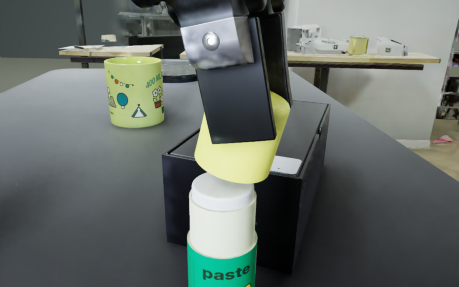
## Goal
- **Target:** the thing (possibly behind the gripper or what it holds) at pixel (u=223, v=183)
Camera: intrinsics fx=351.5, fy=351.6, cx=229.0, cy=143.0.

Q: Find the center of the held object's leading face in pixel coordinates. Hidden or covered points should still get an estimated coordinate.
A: (231, 162)

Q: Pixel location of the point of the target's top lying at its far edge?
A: (223, 169)

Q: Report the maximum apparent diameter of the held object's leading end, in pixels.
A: 77 px

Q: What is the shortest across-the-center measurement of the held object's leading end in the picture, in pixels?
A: 35 px

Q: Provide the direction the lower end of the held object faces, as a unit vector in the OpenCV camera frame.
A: [-0.24, 0.88, 0.41]

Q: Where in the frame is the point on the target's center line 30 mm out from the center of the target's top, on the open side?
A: (224, 109)

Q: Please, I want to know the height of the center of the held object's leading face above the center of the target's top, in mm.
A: 7 mm

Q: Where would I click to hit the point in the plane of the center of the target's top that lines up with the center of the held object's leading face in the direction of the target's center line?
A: (231, 177)

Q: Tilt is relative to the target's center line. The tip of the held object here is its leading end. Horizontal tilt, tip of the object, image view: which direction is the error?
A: Left

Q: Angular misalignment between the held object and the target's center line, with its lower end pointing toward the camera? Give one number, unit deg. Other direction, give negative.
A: -4

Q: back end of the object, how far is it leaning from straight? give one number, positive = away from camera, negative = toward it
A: -4°

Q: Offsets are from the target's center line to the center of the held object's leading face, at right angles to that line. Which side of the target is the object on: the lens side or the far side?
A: the far side

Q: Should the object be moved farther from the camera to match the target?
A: No
